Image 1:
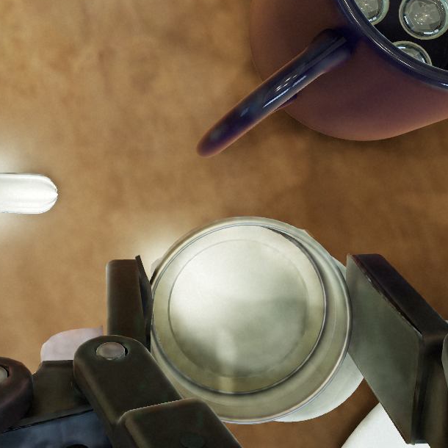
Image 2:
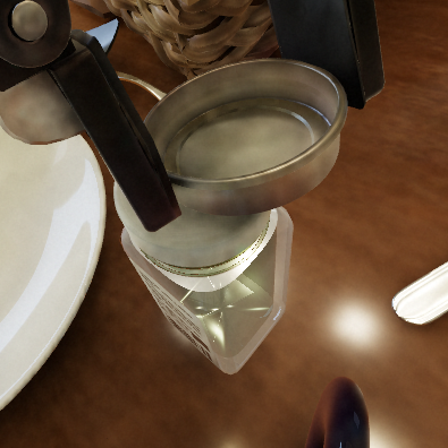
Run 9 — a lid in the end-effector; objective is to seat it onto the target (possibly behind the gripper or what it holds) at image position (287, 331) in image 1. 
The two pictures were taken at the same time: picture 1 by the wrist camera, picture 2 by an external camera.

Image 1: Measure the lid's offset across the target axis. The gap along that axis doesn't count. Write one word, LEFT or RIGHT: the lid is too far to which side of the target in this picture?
LEFT
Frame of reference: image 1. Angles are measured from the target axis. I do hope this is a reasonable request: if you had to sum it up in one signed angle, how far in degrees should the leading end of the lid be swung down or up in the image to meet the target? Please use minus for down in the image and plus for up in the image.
-11°
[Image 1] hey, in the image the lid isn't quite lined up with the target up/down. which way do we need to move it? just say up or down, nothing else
down
